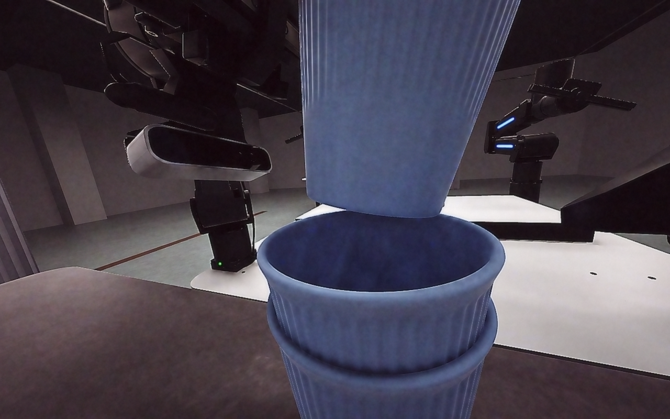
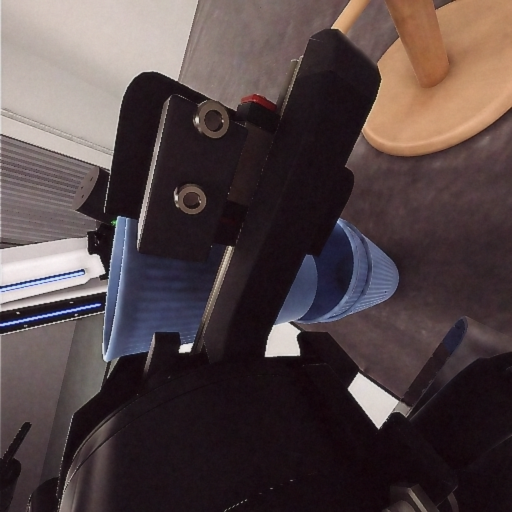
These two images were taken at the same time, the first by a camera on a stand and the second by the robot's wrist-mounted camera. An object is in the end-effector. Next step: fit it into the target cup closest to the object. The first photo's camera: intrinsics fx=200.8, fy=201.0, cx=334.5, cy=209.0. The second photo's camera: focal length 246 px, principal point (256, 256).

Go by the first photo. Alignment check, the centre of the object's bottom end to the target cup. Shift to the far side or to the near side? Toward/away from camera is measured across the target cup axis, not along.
near side

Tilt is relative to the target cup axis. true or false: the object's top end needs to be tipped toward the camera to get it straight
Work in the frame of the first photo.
true

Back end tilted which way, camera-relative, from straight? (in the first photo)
Away from the camera.
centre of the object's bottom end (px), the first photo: (370, 202)
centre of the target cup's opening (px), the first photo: (368, 230)
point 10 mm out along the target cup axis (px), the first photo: (366, 205)
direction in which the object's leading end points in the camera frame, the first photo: [-0.11, 0.97, 0.19]
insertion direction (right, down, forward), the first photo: [0.08, 0.98, 0.21]
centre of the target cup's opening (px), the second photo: (301, 264)
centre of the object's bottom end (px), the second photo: (288, 280)
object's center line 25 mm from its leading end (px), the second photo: (259, 277)
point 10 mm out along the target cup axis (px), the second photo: (292, 262)
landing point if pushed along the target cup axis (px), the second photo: (296, 280)
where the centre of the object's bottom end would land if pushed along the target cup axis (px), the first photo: (370, 221)

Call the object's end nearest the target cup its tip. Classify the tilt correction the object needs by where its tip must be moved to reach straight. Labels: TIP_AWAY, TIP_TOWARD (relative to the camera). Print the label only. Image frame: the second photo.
TIP_AWAY
